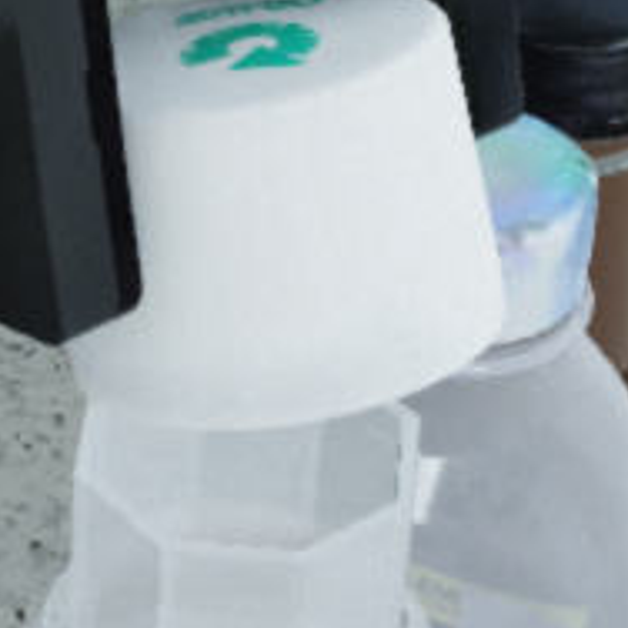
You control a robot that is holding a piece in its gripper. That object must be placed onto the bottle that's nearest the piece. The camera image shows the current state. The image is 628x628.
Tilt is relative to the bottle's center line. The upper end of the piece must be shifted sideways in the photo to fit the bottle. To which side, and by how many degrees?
Right, 13°

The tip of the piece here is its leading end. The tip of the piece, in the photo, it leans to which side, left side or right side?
right

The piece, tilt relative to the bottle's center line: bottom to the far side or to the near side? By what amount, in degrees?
14 degrees to the near side

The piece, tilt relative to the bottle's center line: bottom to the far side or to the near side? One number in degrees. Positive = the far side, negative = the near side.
-14

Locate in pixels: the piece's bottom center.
(288, 337)

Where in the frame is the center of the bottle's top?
(249, 445)

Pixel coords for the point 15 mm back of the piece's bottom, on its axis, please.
(255, 151)

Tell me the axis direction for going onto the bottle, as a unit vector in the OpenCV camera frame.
[-0.03, 0.77, 0.63]

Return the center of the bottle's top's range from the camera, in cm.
22.1 cm

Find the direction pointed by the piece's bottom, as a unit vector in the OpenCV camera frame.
[0.18, 0.90, 0.40]

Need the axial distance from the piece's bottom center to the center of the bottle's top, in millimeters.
10.4

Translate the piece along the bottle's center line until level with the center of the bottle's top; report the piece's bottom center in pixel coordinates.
(279, 443)

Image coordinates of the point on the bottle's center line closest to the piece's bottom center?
(257, 339)
